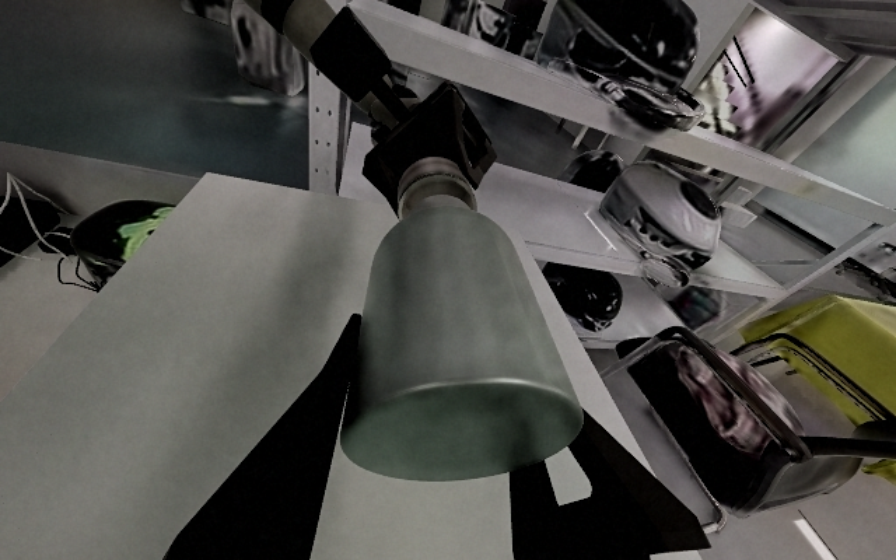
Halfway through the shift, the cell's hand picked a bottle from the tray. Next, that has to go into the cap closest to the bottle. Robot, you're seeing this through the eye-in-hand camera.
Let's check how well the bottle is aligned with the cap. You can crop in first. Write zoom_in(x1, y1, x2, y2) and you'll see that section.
zoom_in(230, 110, 670, 550)
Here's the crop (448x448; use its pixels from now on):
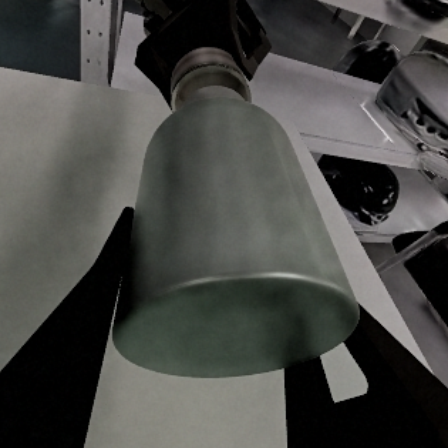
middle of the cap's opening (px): (211, 104)
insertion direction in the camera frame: [-0.12, -0.70, 0.71]
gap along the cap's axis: 16.3 mm

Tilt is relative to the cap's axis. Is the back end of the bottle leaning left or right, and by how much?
Left, 3°

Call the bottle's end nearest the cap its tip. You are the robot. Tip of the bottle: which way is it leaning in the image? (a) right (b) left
a
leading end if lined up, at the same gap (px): (214, 118)
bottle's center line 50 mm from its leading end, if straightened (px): (225, 177)
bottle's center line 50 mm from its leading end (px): (220, 173)

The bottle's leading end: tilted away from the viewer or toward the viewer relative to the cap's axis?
away

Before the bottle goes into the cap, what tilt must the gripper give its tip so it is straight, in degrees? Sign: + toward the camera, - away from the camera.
+3°
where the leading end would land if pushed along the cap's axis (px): (211, 104)
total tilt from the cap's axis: 4 degrees
